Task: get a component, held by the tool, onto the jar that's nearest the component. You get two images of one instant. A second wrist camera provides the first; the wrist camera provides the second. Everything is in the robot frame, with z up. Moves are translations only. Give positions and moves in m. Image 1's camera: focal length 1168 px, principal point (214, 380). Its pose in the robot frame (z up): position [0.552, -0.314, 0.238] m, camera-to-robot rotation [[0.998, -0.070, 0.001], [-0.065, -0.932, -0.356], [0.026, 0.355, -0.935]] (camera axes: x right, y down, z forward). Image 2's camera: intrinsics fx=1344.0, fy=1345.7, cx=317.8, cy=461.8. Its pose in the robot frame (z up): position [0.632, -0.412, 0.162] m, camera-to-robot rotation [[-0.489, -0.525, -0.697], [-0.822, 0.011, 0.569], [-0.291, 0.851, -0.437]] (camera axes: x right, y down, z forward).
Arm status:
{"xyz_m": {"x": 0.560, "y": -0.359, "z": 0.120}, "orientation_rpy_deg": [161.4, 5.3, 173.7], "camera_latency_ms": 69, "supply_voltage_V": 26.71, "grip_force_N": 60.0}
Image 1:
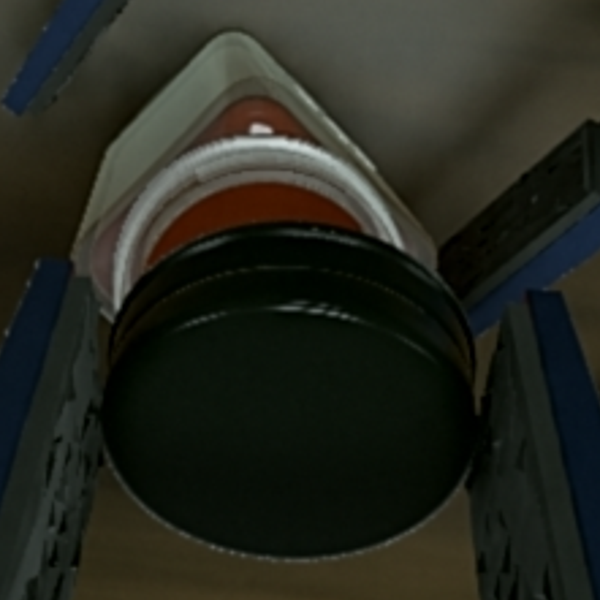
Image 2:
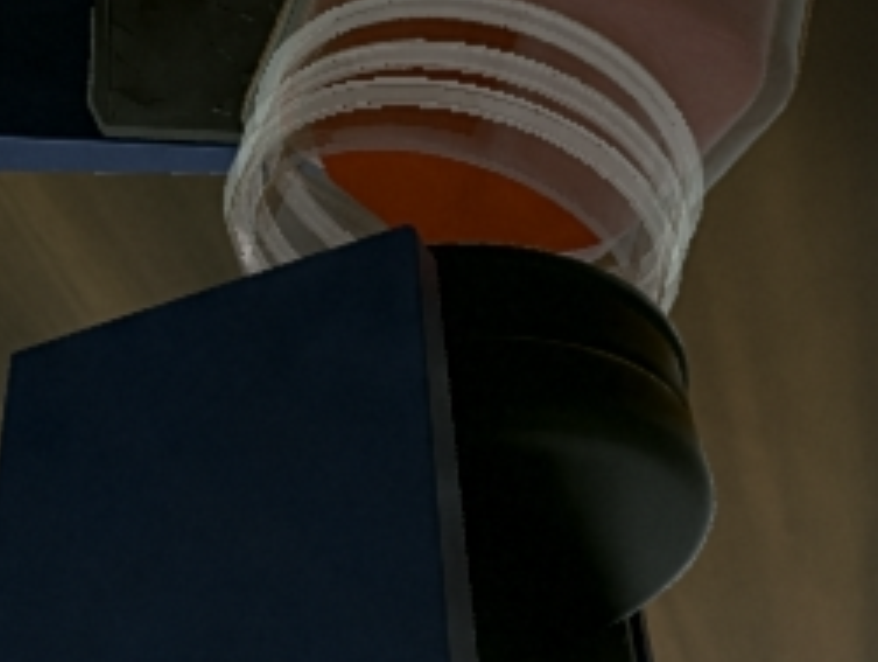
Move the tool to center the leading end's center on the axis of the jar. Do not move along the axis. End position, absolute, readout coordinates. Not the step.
{"x": 0.558, "y": -0.356, "z": 0.120}
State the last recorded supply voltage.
26.71 V
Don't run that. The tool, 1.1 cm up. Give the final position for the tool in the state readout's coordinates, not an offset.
{"x": 0.560, "y": -0.359, "z": 0.131}
